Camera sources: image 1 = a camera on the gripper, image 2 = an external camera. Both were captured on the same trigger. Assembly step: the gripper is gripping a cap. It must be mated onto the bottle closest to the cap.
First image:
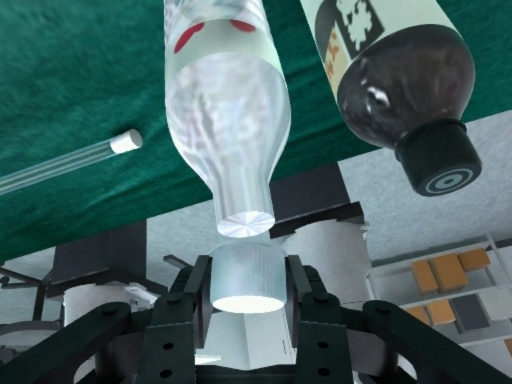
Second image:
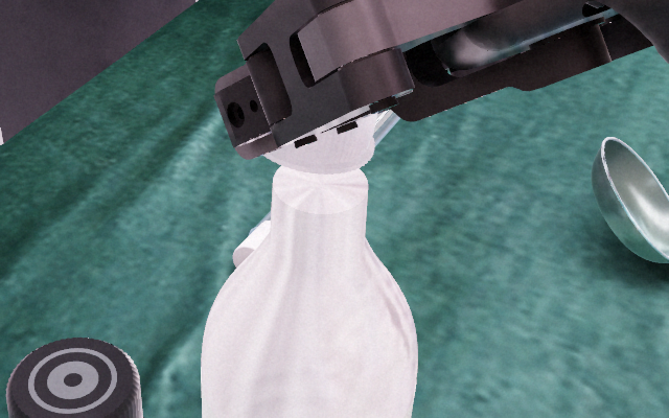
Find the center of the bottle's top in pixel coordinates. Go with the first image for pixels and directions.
(246, 225)

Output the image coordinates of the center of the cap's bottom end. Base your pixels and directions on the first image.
(248, 254)

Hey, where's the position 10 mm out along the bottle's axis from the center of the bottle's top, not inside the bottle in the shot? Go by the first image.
(249, 246)

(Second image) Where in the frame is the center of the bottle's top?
(320, 183)

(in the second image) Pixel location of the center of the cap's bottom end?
(310, 138)

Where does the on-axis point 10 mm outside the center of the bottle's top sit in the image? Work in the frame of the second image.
(322, 153)

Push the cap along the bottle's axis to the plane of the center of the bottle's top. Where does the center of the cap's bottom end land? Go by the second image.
(309, 173)

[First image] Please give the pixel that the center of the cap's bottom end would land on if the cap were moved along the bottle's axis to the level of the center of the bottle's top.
(245, 230)

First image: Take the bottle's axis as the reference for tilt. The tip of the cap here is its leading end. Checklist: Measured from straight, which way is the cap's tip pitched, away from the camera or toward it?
The tip is pitched 2° away from the camera.

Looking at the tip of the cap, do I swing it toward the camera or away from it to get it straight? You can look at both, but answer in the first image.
Toward

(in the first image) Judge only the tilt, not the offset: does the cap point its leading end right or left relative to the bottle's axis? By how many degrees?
Right, 9 degrees

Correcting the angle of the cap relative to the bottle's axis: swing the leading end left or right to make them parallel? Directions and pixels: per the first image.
Left

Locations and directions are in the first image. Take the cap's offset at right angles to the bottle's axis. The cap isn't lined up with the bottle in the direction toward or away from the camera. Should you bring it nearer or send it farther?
Nearer

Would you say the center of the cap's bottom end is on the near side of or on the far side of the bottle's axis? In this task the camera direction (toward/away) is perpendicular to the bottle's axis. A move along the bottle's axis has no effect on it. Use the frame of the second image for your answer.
Far side
